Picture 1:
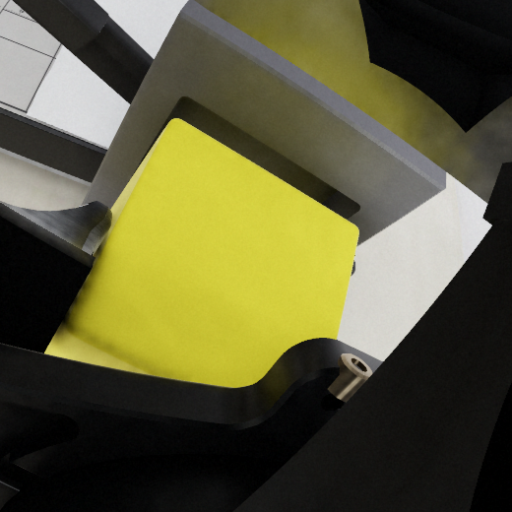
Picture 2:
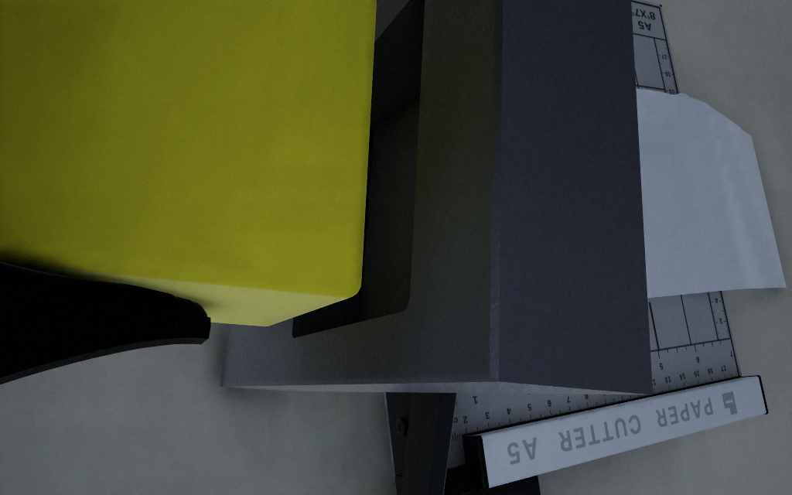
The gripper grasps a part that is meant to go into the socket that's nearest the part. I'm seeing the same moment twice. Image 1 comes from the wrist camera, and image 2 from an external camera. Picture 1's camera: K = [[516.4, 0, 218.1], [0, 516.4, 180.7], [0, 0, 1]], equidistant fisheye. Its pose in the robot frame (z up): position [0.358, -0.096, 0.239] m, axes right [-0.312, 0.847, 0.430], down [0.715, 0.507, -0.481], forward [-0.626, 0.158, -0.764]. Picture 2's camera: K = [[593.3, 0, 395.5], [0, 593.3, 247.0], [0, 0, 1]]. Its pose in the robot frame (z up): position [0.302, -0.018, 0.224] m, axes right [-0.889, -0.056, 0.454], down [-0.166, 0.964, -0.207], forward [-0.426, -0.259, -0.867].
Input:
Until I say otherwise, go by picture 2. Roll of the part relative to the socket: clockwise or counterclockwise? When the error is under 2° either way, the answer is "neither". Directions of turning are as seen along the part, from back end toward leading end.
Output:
neither
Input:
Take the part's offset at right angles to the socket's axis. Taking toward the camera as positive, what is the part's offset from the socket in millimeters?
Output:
3.1 mm
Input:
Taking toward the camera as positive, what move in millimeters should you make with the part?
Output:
-3.1 mm
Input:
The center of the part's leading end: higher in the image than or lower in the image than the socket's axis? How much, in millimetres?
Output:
Higher, 1.8 mm
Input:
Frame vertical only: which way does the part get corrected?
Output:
Toward the bottom
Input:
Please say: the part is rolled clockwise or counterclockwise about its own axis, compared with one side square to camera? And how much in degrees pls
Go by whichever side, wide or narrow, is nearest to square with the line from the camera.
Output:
Counterclockwise, 21°
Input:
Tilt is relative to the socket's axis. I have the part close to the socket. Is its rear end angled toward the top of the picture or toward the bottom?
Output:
Bottom
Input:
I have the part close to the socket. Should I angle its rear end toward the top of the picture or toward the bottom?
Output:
Top
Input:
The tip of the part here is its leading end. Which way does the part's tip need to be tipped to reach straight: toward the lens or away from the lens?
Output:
Away from the lens, by 2°.
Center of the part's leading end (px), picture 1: (223, 216)
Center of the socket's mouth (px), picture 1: (228, 202)
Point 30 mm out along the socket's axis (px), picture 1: (197, 279)
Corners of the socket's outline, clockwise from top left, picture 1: (182, 93), (363, 207), (259, 279), (118, 198)
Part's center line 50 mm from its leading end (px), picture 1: (165, 365)
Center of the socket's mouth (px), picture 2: (348, 185)
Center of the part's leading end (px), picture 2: (319, 170)
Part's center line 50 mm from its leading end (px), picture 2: (43, 118)
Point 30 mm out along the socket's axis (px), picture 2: (207, 153)
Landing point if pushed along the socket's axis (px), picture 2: (355, 178)
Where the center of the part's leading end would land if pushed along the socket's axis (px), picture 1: (231, 197)
